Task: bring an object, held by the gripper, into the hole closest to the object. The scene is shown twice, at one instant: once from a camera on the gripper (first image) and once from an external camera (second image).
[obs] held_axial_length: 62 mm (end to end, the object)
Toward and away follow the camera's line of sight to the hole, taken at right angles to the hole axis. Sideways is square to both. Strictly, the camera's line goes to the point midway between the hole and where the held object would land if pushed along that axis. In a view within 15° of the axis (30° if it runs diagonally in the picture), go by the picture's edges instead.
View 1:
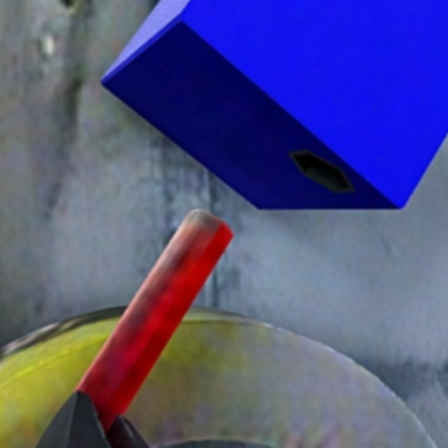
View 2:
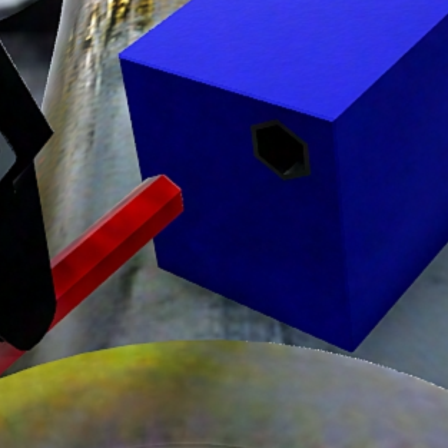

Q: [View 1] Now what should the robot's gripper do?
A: Shift the object 8.9 mm right and 2.5 mm to the far side. Then push it straight in.
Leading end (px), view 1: [213, 220]
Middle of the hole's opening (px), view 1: [321, 171]
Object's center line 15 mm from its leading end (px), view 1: [153, 314]
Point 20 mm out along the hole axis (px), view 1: [246, 289]
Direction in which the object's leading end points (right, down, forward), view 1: [0.53, -0.82, 0.21]
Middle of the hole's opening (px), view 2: [280, 150]
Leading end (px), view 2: [167, 192]
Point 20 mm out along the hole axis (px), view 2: [196, 227]
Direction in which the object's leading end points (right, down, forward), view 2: [0.66, -0.48, 0.58]
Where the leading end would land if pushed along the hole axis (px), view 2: [229, 138]
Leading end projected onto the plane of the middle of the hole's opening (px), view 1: [271, 132]
